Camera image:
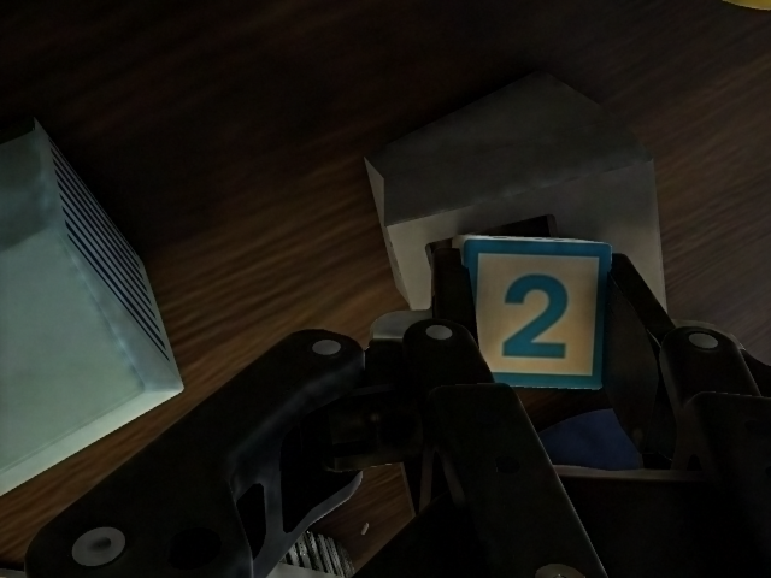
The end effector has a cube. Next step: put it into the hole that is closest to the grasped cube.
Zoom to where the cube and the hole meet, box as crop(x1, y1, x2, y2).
crop(370, 160, 720, 510)
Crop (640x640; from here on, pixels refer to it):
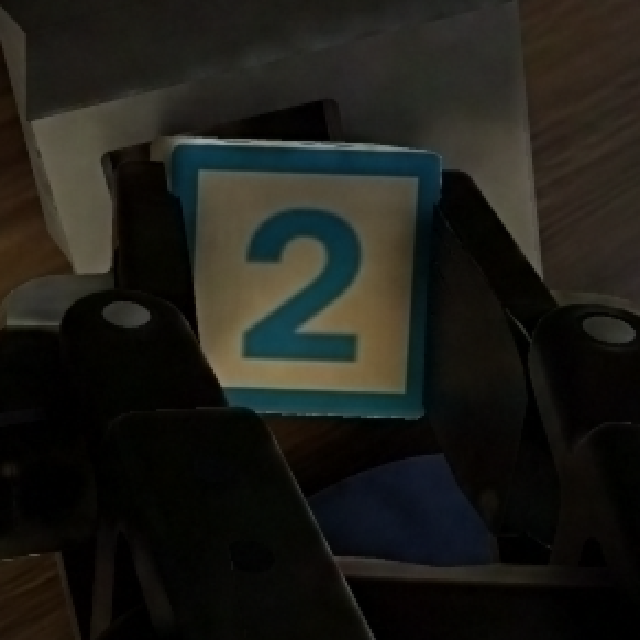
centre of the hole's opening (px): (238, 225)
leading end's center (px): (258, 253)
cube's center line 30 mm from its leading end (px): (300, 282)
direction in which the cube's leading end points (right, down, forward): [0.01, -0.10, 1.00]
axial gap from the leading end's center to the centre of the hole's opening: 8.1 mm
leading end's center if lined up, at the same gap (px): (247, 256)
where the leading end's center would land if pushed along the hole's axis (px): (249, 222)
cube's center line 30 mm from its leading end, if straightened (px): (297, 392)

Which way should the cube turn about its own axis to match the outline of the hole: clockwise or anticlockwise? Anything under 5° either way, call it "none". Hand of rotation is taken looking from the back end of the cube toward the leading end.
anticlockwise

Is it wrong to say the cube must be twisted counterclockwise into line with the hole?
No

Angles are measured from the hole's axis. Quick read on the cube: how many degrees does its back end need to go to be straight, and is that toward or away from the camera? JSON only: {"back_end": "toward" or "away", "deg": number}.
{"back_end": "away", "deg": 25.2}

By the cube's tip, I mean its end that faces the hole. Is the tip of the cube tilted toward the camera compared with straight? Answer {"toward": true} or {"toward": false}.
{"toward": false}

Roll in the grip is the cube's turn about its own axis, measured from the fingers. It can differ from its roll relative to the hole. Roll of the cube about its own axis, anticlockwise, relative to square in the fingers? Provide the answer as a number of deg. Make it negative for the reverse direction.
0.4

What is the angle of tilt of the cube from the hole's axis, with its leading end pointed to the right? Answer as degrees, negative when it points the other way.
-6.8

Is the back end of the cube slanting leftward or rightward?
It slants rightward.
